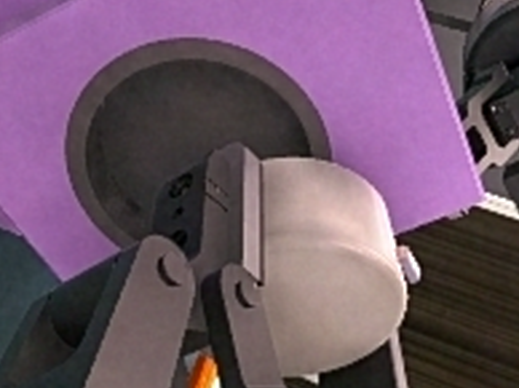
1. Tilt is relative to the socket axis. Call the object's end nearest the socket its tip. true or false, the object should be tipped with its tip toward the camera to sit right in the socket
false

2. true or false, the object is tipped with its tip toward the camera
true

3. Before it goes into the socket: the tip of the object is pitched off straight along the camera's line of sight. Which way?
Toward the lens

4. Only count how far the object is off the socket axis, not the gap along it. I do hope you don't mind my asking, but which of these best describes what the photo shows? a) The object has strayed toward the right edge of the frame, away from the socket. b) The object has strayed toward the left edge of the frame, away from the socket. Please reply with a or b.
a

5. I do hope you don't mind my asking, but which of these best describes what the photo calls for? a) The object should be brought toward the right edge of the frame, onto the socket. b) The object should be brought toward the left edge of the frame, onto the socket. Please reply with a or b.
b

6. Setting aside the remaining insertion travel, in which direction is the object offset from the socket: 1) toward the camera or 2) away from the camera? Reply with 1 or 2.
2

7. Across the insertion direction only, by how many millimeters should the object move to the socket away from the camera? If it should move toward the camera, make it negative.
-12.4 mm

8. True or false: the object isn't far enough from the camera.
False

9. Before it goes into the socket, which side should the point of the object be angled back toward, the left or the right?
It should be angled back toward the right.

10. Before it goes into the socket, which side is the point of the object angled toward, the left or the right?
It's angled toward the left.

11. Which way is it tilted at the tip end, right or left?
left
